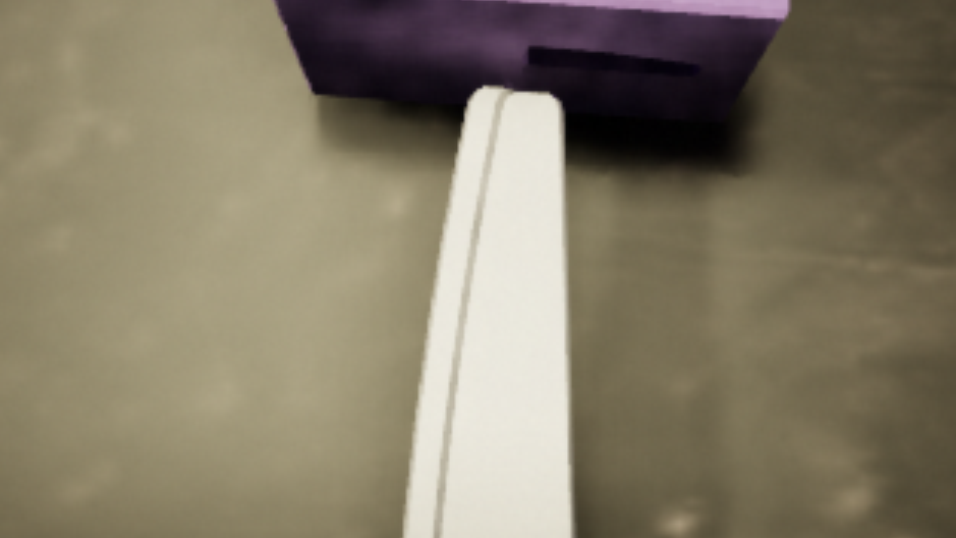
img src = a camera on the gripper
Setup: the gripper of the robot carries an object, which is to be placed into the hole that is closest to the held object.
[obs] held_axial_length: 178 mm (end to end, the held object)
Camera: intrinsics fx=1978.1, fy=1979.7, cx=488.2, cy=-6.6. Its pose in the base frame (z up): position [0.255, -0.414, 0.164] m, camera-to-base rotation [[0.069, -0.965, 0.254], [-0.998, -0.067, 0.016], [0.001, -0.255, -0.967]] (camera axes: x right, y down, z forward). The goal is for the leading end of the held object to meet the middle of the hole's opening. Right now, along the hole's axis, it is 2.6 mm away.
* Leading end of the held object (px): (516, 93)
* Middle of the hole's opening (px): (611, 61)
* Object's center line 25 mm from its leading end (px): (492, 434)
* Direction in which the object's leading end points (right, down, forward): [0.07, -0.96, 0.26]
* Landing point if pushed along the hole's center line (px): (518, 59)
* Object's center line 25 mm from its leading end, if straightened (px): (493, 434)
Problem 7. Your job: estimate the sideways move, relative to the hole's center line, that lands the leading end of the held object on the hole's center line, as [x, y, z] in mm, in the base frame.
[0.0, -6.9, 1.5]
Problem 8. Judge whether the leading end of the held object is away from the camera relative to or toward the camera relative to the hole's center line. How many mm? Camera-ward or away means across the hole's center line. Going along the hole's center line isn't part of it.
Away, 1 mm
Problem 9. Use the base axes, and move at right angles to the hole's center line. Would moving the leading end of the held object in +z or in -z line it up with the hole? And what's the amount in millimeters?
+z, 2 mm
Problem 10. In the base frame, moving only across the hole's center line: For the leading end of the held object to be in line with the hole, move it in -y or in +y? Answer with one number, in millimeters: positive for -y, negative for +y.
+7
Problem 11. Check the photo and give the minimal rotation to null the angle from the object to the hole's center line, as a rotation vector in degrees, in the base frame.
[0, -1, 0]
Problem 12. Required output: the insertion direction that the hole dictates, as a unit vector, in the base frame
[1.00, 0.00, 0.00]
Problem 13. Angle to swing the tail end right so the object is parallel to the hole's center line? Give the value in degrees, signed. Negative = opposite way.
0
